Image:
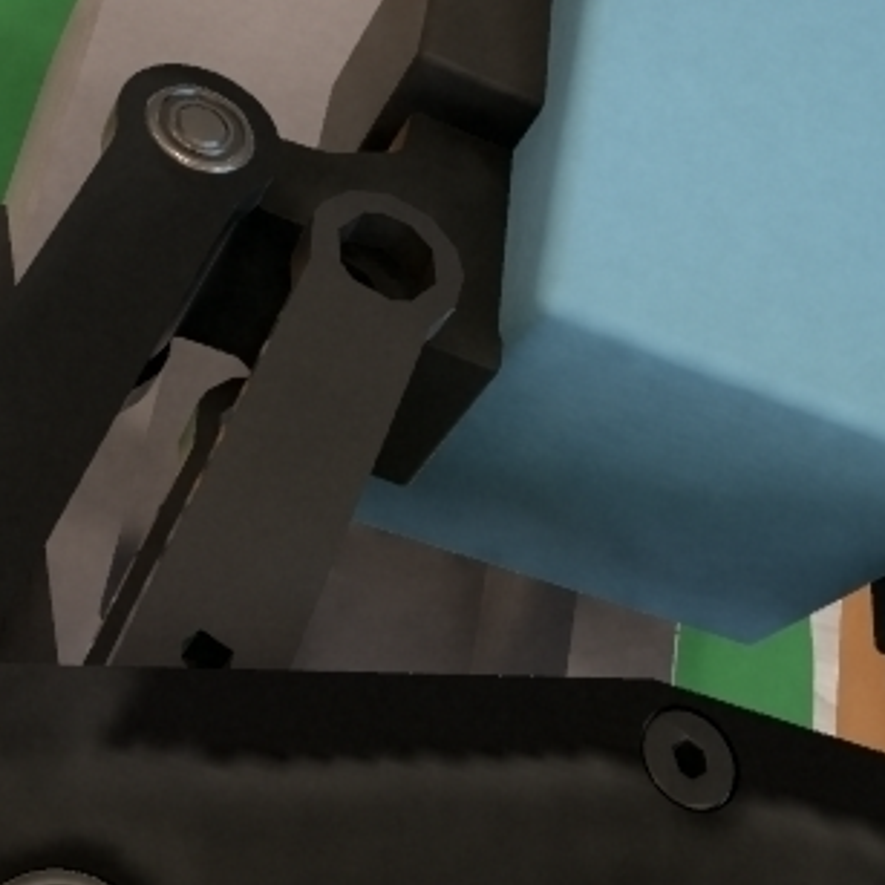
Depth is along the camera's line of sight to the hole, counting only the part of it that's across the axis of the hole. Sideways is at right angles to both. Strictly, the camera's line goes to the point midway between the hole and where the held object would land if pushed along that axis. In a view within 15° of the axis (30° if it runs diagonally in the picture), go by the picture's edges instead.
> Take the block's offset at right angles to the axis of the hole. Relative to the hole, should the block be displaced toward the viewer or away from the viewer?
Toward the viewer
